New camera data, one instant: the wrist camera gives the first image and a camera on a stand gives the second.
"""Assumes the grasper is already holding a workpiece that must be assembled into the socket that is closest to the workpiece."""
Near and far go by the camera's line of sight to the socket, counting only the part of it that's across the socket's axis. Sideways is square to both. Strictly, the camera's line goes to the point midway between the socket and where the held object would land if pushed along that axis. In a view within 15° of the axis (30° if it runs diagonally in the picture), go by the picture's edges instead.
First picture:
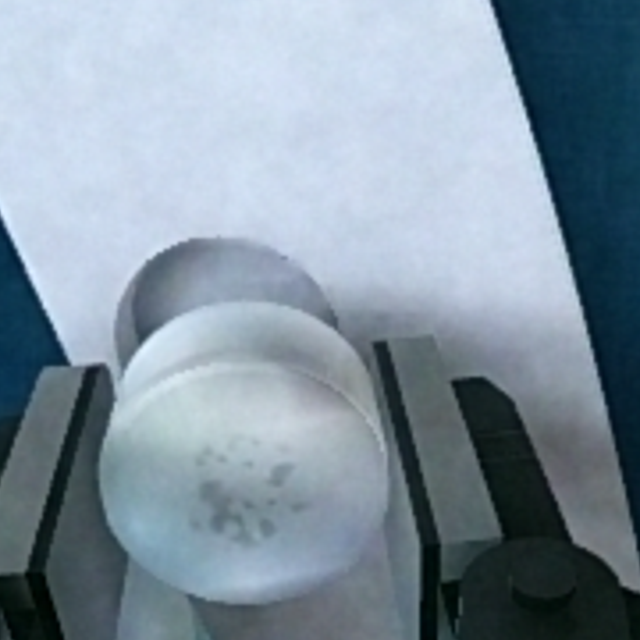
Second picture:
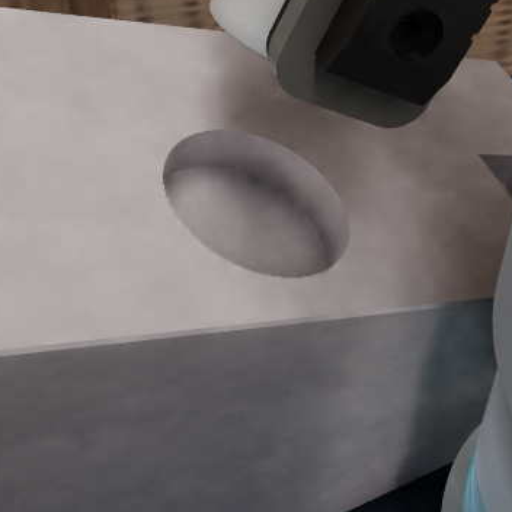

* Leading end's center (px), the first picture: (246, 422)
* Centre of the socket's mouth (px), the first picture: (225, 347)
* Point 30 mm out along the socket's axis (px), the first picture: (171, 456)
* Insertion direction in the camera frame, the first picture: [0.17, -0.47, 0.86]
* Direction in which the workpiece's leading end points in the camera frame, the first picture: [0.01, -0.48, 0.88]
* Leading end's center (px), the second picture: (302, 39)
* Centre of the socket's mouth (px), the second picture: (258, 197)
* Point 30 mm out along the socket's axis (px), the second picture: (338, 50)
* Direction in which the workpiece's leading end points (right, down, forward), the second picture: [-0.35, 0.84, 0.41]
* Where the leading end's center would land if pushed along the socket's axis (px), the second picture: (241, 161)
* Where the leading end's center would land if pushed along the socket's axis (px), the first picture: (282, 332)
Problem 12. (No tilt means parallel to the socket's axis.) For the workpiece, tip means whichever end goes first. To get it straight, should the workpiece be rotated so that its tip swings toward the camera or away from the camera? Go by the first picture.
Toward the camera
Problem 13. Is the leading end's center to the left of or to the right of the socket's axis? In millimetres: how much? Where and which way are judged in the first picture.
6.2 mm right
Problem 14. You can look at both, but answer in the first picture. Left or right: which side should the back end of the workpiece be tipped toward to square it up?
Left
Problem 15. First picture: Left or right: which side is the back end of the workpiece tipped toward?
Right
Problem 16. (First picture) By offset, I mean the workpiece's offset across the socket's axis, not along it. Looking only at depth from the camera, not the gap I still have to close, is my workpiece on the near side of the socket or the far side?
It's on the near side.
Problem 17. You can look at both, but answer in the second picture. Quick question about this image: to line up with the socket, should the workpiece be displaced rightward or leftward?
It should be displaced rightward.
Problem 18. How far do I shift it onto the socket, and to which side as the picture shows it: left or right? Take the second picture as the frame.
5.3 mm to the right
